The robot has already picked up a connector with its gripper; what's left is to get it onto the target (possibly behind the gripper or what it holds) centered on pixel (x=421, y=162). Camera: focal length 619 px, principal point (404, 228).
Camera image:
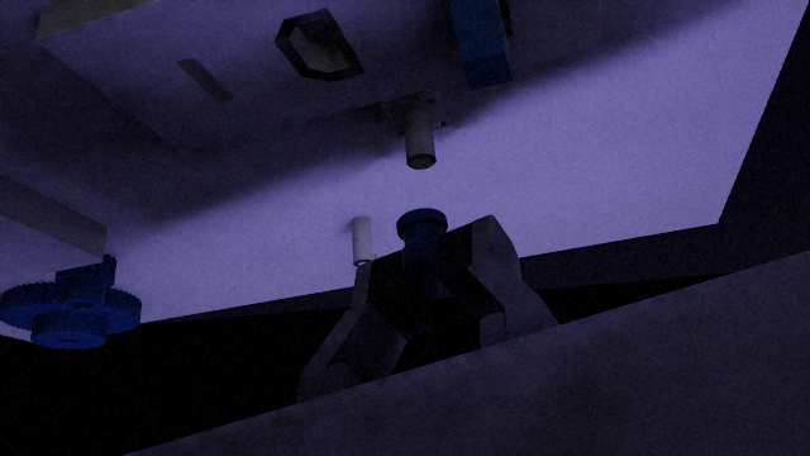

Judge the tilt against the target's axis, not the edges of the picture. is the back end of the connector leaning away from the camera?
no
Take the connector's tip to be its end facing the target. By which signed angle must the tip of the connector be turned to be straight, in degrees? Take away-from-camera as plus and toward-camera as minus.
-7°
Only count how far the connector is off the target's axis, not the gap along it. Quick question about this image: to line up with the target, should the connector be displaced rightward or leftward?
It should be displaced rightward.
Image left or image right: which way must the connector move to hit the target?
Image right
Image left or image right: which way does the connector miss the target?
Image left
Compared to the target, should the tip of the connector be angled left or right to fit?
Right.
